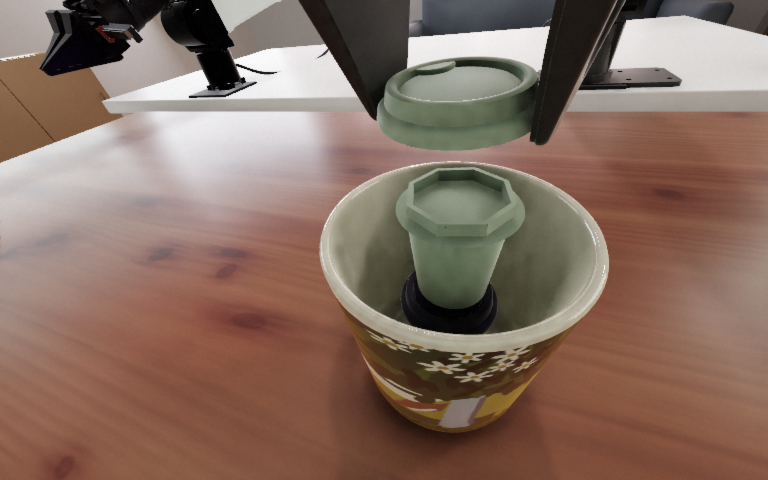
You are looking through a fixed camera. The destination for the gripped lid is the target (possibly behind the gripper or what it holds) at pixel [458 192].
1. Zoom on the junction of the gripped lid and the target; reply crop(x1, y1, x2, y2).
crop(350, 30, 600, 280)
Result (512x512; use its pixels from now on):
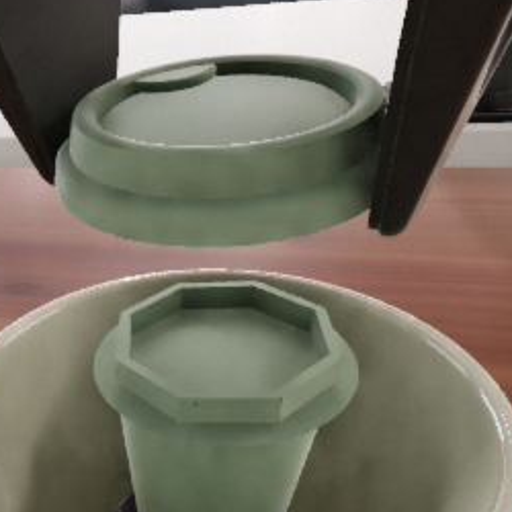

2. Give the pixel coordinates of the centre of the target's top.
(221, 331)

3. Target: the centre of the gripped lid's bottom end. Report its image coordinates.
(216, 167)

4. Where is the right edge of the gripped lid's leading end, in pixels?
(394, 161)

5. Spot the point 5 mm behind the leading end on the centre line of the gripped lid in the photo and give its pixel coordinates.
(219, 119)

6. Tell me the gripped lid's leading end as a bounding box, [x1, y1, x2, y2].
[57, 111, 397, 248]

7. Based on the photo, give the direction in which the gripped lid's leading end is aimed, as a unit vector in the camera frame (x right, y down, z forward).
[0.12, 0.70, 0.70]

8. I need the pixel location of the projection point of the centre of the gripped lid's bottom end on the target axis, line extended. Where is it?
(235, 165)

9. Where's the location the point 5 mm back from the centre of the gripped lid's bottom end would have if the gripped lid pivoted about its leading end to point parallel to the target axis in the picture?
(219, 118)

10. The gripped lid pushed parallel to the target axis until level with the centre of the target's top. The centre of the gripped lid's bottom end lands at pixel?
(206, 333)

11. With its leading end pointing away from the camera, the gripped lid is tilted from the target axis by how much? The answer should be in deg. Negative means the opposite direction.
3.9

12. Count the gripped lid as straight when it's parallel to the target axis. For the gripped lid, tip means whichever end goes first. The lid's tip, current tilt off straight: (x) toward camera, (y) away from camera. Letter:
y

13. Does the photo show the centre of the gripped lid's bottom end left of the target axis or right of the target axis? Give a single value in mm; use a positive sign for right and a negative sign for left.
-2.0

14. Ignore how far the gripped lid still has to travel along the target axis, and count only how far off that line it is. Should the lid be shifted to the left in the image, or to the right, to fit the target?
It should be shifted to the right.

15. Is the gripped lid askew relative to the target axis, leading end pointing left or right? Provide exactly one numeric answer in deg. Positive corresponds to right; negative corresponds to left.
0.3

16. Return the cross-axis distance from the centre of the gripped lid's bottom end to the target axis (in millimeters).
2.1
